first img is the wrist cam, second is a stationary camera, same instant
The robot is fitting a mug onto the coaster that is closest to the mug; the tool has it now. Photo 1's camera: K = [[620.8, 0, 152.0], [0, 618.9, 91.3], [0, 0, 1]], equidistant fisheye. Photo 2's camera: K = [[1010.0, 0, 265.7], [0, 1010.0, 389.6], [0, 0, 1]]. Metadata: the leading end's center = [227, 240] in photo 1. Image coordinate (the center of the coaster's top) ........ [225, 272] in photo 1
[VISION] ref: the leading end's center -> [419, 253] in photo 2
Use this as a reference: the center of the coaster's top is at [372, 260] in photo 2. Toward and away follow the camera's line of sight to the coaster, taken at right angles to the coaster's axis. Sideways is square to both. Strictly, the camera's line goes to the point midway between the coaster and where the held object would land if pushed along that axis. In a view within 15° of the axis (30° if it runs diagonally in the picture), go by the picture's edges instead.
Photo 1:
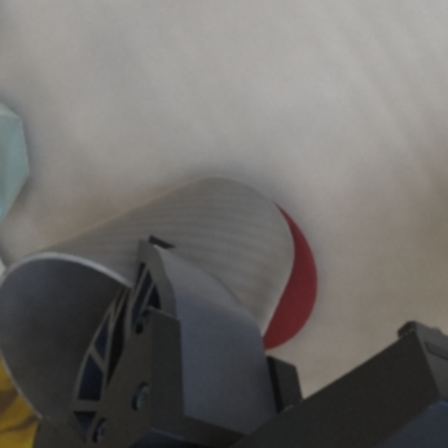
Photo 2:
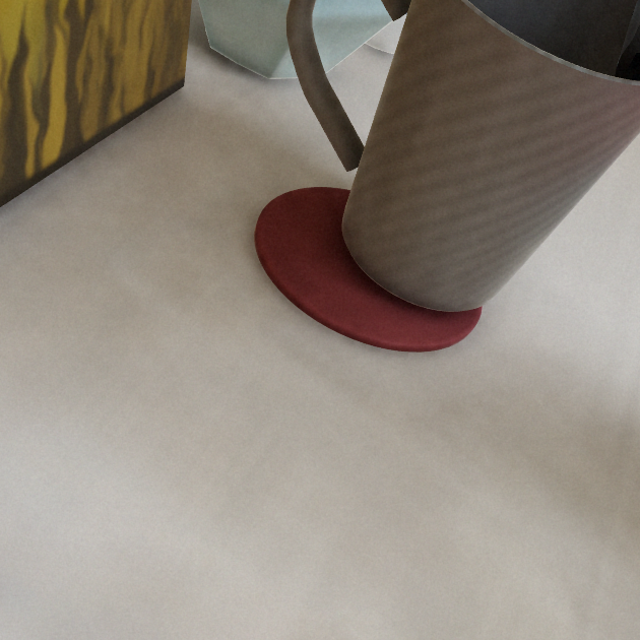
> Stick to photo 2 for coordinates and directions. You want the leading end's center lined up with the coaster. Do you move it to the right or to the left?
Left
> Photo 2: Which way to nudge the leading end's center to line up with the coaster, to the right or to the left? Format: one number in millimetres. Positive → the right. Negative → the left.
-14.5
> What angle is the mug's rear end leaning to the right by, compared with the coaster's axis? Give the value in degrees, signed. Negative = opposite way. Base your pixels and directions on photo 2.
1
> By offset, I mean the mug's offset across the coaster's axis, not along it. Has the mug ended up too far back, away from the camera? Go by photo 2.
Yes
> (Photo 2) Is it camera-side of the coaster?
No.
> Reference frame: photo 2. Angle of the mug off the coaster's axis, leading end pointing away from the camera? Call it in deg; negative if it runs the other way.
3
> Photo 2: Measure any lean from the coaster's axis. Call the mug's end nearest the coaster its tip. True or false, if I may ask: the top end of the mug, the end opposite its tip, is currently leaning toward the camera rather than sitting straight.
True
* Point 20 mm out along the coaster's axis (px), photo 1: [204, 291]
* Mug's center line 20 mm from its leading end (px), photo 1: [207, 260]
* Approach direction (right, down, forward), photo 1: [0.55, -0.19, 0.81]
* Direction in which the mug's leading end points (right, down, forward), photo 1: [0.51, -0.23, 0.83]
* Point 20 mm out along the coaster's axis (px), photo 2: [393, 217]
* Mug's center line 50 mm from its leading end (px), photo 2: [480, 144]
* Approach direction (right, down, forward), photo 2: [-0.31, 0.68, 0.67]
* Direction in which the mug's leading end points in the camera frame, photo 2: [-0.30, 0.64, 0.71]
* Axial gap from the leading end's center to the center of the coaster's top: 3.9 mm
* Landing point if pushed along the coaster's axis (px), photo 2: [415, 261]
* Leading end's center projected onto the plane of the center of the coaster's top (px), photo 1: [231, 237]
